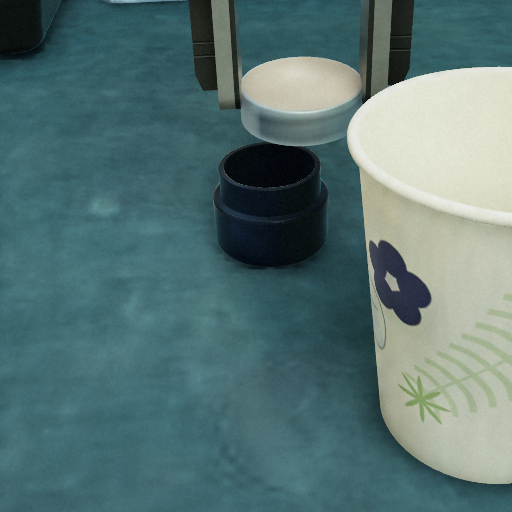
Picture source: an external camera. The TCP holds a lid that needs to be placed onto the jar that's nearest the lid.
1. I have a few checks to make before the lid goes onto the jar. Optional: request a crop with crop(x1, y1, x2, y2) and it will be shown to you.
crop(200, 20, 490, 310)
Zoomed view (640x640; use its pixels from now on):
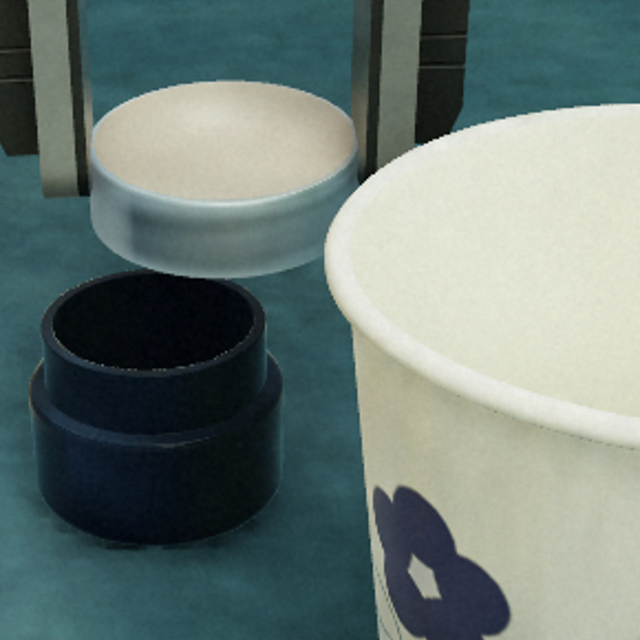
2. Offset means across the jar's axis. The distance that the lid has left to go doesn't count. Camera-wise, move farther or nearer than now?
Farther
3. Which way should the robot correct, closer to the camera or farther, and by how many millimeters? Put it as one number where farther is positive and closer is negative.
+3.0 mm
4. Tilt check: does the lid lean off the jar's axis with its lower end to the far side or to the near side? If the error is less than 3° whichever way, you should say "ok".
far side
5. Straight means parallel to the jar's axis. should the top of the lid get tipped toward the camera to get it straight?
no
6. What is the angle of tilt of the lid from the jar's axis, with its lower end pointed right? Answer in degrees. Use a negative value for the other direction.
0
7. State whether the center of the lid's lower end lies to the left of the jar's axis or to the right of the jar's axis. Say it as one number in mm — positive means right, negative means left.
11.4
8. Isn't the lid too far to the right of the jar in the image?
Yes
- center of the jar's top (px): (153, 318)
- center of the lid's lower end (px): (223, 210)
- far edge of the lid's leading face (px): (219, 150)
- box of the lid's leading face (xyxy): [91, 150, 356, 279]
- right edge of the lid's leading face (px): (356, 206)
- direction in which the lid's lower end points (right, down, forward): [0.05, 0.78, 0.63]
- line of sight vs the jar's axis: 62°
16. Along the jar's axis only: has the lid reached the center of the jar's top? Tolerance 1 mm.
no
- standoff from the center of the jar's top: 19.6 mm
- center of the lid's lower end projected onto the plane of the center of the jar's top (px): (225, 325)
